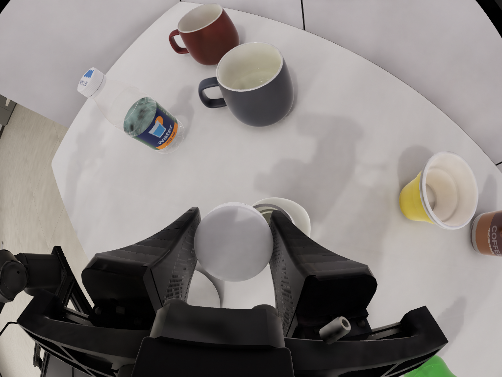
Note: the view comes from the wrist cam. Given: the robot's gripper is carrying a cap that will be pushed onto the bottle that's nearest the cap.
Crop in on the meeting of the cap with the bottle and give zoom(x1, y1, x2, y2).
zoom(140, 140, 320, 320)
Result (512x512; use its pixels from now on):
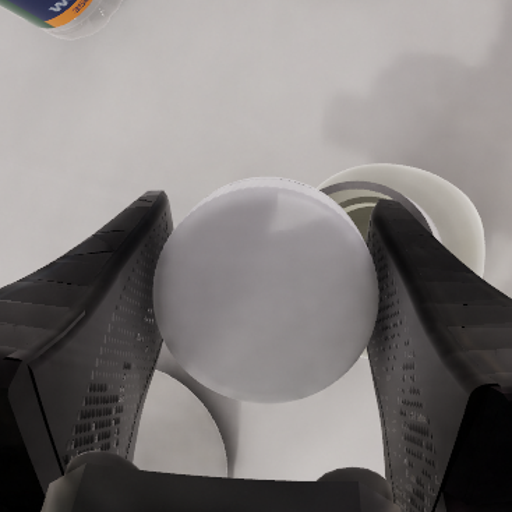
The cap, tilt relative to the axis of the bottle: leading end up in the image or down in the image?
Up
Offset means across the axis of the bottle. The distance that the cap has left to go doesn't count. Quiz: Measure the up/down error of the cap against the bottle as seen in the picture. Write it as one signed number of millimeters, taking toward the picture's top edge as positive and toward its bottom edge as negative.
-2.7 mm
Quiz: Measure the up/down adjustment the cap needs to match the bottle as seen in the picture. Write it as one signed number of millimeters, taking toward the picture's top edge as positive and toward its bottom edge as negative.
+2.7 mm
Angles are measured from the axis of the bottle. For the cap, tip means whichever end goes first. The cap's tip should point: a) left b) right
b
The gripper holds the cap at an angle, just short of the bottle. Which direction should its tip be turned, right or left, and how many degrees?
Right, 17 degrees
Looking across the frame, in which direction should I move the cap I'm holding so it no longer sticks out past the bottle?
To the right.
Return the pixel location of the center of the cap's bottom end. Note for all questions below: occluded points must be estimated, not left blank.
x=268, y=277
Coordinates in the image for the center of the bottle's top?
x=354, y=263
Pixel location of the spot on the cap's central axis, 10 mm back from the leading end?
x=266, y=290
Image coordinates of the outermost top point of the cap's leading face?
x=268, y=176
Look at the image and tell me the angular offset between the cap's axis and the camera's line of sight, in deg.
14°
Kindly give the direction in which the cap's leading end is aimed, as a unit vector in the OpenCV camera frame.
[-0.05, -0.01, 1.00]
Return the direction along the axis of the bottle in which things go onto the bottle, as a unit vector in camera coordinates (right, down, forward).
[0.25, 0.19, 0.95]
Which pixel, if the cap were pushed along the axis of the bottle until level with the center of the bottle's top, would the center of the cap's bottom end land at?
x=281, y=276
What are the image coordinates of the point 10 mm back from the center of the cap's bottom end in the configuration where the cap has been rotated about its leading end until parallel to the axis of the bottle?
x=249, y=278
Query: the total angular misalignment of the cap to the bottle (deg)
21°
